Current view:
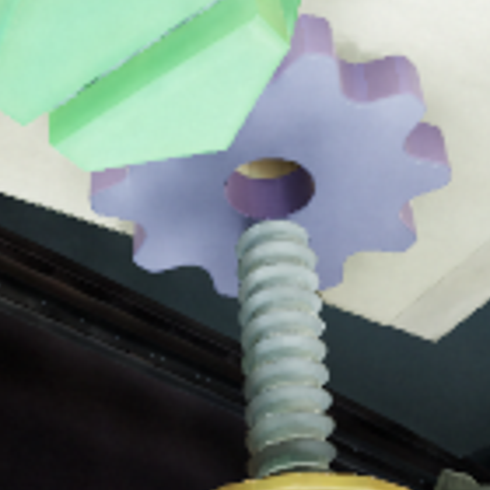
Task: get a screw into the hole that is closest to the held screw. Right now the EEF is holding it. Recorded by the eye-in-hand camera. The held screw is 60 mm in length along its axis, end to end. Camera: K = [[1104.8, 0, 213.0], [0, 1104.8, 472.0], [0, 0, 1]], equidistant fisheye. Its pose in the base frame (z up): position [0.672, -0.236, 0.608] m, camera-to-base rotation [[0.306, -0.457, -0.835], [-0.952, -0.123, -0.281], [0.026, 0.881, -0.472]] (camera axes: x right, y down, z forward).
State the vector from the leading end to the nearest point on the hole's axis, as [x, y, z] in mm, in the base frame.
[4.1, 1.5, 0.0]

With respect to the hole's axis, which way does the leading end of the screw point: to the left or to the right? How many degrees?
0.4° left

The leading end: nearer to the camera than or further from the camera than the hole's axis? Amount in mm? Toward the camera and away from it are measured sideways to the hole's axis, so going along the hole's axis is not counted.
4.4 mm further

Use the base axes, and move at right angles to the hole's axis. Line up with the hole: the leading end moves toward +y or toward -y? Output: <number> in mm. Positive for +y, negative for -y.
+1.5

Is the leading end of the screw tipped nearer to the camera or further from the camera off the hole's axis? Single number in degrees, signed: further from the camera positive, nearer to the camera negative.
-1.1

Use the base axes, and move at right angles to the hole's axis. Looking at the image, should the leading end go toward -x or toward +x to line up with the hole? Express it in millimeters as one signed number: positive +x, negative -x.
+4.1

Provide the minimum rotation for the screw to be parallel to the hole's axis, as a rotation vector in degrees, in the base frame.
[-1, 1, 0]

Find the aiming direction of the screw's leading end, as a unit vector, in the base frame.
[0.02, 0.01, -1.00]
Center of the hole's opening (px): [270, 190]
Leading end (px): [272, 240]
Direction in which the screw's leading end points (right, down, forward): [-0.03, -0.89, 0.46]
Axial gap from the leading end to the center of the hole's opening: 6.2 mm
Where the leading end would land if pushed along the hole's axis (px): [270, 209]
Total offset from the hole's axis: 4.4 mm
